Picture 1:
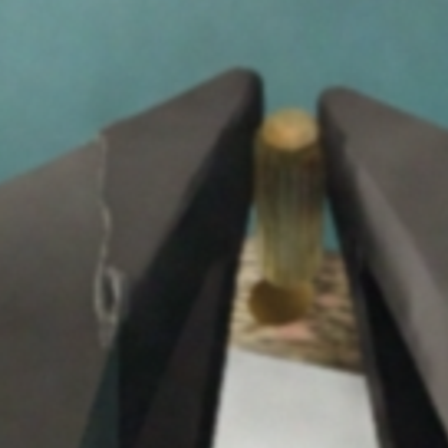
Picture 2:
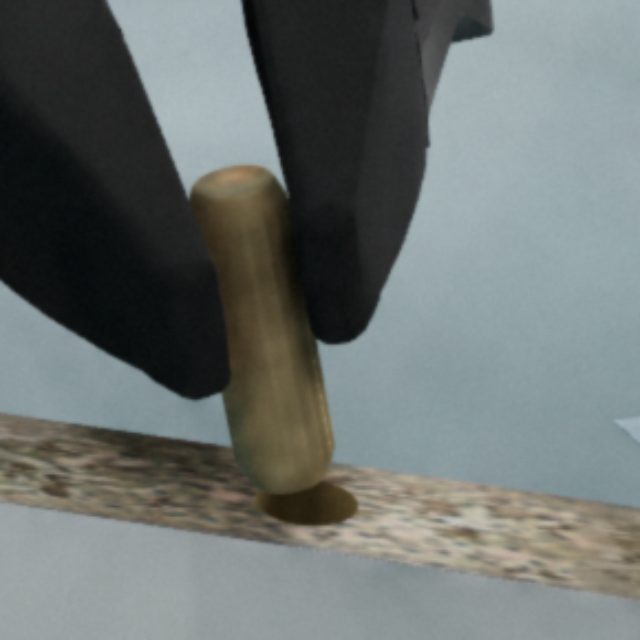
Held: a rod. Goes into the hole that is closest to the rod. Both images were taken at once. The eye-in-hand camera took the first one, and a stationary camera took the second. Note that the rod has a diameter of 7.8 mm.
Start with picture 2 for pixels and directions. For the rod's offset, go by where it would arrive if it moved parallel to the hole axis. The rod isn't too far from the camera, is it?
No, it isn't.
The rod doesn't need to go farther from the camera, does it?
Yes, it does.
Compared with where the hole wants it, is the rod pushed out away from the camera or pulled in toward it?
Pulled in
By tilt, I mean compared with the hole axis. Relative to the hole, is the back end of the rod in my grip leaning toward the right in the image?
No
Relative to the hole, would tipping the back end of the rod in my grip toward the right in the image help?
Yes
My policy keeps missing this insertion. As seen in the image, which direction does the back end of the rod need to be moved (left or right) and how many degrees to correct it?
Right, 14.7 degrees
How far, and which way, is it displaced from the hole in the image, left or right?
1.4 mm left
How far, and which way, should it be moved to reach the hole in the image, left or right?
1.4 mm right
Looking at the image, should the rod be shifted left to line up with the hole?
No
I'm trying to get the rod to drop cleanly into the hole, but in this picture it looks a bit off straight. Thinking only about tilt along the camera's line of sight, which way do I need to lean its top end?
Away from the camera
